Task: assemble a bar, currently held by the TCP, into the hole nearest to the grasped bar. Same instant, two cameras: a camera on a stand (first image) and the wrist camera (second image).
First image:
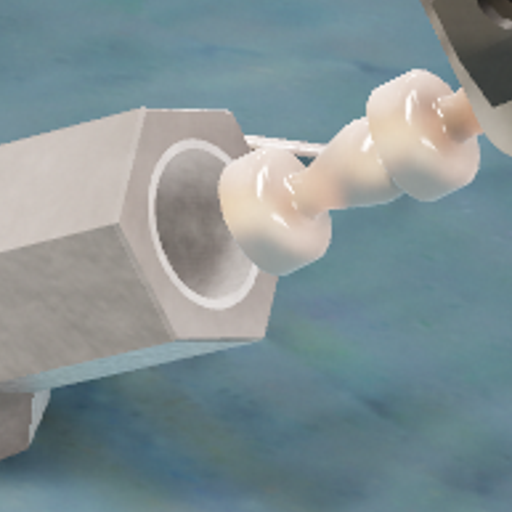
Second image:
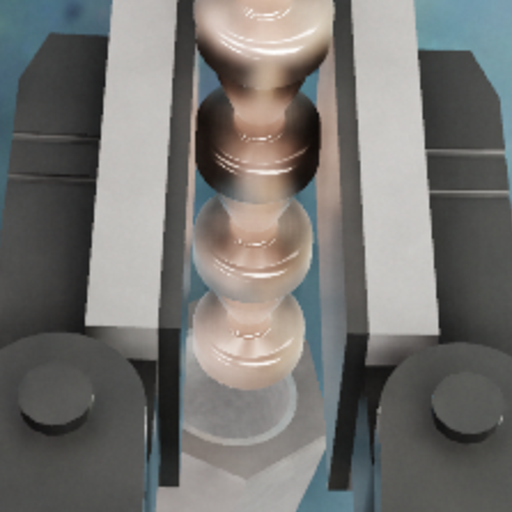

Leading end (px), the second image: (247, 344)
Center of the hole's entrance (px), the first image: (205, 223)

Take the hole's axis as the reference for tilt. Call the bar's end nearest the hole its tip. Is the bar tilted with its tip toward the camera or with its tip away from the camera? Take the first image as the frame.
It's tilted 11° with its tip toward the camera.

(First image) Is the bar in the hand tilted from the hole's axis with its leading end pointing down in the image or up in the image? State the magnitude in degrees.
12° down

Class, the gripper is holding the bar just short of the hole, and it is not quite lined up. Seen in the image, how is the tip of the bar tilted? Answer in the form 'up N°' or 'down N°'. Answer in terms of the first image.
down 12°
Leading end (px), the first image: (253, 221)
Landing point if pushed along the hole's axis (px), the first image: (202, 234)
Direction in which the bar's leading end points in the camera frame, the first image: [-0.77, 0.41, 0.49]
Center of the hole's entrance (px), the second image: (224, 384)
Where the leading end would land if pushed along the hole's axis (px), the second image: (233, 381)

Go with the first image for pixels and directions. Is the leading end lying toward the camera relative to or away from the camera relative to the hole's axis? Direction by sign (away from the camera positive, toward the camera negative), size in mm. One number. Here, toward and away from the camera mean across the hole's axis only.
-1

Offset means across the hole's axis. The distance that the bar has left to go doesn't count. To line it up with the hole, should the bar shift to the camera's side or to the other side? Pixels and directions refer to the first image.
the other side
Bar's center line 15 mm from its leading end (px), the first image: (391, 151)
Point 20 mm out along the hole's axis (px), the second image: (276, 255)
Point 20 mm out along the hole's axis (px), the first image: (380, 181)

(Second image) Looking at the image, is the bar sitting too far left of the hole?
No
